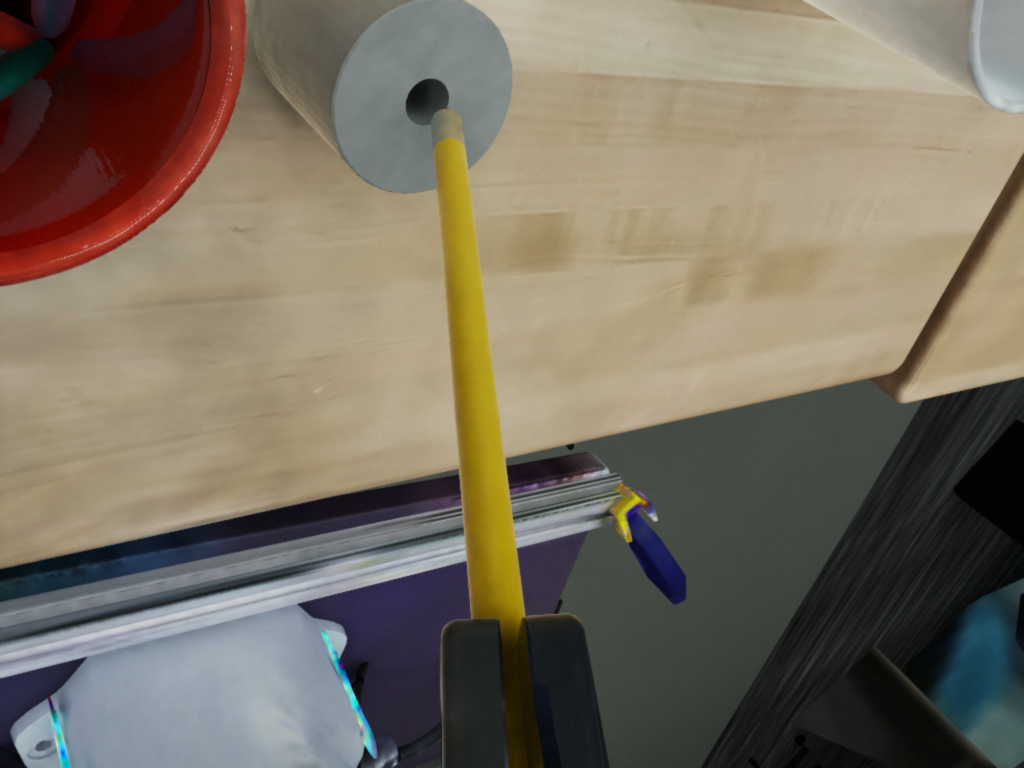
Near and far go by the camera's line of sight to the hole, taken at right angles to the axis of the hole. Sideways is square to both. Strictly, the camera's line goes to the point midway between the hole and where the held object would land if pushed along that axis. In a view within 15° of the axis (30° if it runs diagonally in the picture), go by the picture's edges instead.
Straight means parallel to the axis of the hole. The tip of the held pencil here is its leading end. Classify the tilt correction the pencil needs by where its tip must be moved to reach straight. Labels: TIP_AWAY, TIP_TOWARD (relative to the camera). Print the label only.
TIP_TOWARD
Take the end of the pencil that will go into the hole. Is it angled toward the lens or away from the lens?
Away from the lens
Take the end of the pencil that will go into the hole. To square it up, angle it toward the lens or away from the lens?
Toward the lens
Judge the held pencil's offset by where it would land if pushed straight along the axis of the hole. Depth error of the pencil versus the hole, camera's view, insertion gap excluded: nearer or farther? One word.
nearer
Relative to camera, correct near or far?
Far
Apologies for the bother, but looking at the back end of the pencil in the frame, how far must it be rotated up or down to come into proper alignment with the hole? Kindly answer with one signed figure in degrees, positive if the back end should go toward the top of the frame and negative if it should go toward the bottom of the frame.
+20°
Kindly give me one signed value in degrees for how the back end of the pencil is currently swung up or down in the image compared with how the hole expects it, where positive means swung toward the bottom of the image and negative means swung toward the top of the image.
+20°
